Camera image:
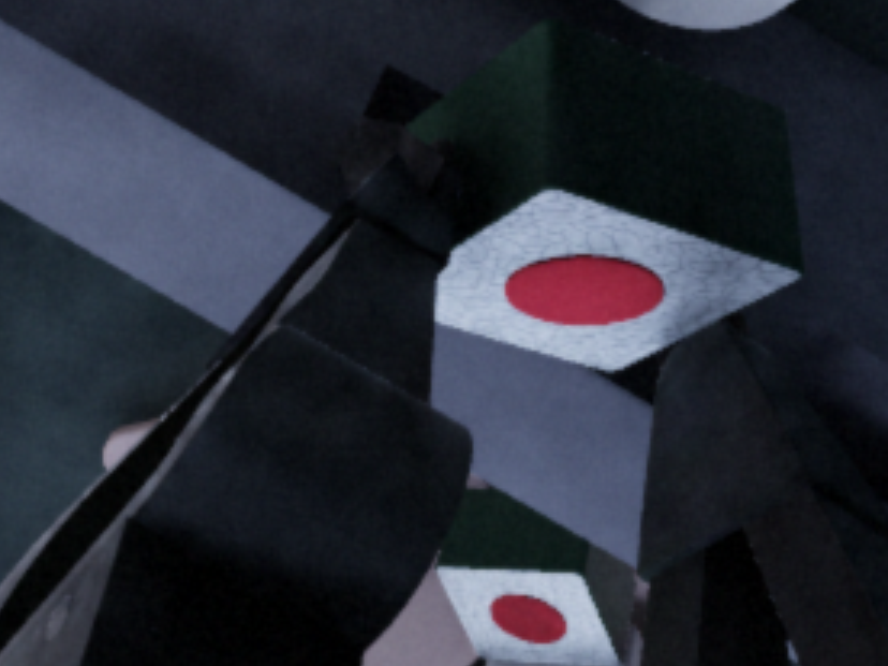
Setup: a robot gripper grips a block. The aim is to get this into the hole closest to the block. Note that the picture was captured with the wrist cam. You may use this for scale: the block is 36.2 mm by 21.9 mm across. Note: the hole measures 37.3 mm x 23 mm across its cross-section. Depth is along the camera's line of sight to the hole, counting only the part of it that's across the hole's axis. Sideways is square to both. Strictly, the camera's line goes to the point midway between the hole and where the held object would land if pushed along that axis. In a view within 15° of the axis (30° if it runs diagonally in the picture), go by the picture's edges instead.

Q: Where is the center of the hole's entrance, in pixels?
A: [476, 183]
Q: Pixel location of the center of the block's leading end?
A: [496, 259]
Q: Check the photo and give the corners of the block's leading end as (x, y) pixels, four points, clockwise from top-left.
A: [379, 143], [608, 220], [612, 374], [367, 303]
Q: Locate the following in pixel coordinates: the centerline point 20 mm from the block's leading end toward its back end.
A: [591, 200]
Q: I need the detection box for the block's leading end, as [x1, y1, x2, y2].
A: [367, 143, 612, 374]
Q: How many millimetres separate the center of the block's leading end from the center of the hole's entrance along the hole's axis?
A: 10.7 mm
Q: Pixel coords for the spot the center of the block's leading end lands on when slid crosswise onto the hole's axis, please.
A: [512, 142]
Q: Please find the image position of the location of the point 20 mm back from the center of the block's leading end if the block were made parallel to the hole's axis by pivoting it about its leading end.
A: [576, 175]
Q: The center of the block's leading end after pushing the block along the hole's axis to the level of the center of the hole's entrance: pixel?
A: [457, 300]
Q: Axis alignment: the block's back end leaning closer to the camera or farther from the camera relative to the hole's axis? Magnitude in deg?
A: 3 degrees closer
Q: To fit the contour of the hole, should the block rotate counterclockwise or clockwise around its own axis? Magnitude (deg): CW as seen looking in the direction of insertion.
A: 19 degrees clockwise
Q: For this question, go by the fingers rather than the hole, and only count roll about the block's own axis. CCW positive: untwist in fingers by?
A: -16°
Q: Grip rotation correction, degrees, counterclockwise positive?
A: -16°
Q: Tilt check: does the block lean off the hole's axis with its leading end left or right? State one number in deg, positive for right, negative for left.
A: -9
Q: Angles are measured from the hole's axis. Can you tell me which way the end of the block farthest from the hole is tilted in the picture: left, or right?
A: Right
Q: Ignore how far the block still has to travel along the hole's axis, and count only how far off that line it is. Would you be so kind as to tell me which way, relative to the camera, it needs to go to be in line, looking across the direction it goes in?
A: Away from the camera
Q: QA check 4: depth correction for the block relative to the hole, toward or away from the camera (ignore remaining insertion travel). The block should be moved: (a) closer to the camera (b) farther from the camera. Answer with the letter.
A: b
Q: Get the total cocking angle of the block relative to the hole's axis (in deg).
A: 10
